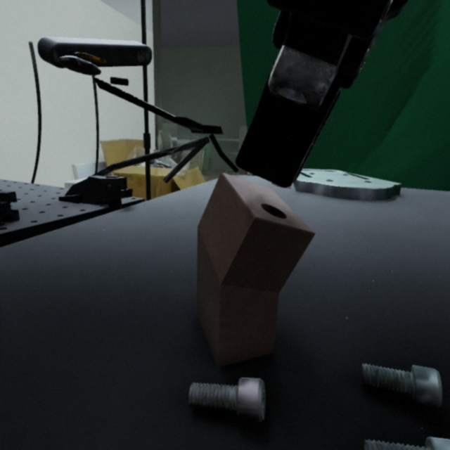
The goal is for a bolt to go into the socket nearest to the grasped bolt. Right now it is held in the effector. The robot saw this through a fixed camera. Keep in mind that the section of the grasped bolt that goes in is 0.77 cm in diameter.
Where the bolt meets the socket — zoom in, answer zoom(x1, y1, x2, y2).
zoom(230, 150, 330, 250)
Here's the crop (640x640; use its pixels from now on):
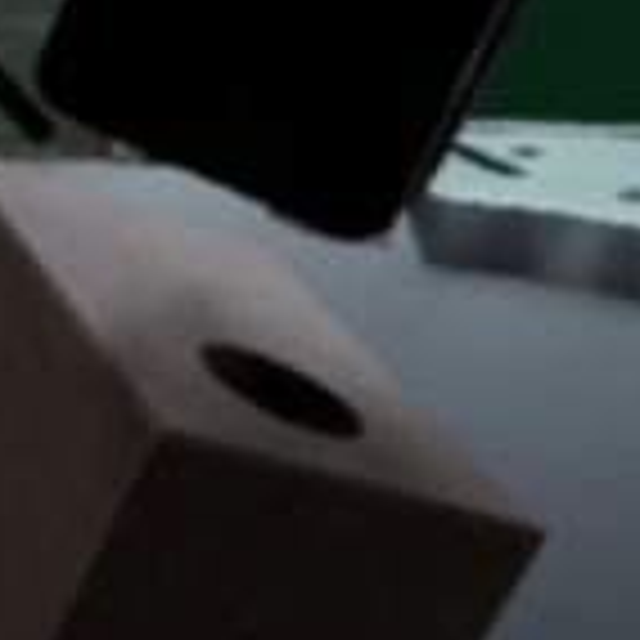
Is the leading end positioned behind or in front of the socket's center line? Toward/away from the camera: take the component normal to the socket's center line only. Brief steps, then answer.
Leading end at (329, 227), socket at (281, 389)
Gap along the axis ≈ 9.5 mm
Pushed straight in, it lands at (258, 362)
Its miss has a component of 13.7 px away from the viewer
Scale that way ≈ 4.47 px/mm
Offset = 13.7 / 4.47 = 3.1 mm
Final answer: Behind
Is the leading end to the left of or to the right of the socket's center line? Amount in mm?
Left, 2.0 mm
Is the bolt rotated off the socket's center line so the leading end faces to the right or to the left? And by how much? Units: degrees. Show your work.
Leading end at (329, 227)
10 mm back along its center line: (380, 64)
If it were straight, that would be at (409, 76)
The difference has a component of 31.5 px to the left
At about 17.24 px/mm, that's 31.5 / 17.24 = 1.8 mm
Its back end leans asin(1.8 / 10) = 10° that way, so its leading end points to the right
Final answer: Right, 10°
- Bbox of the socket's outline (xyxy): [198, 343, 363, 438]
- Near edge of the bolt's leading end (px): (323, 237)
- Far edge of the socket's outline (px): (292, 367)
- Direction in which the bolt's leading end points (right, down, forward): [-0.23, 0.91, 0.33]
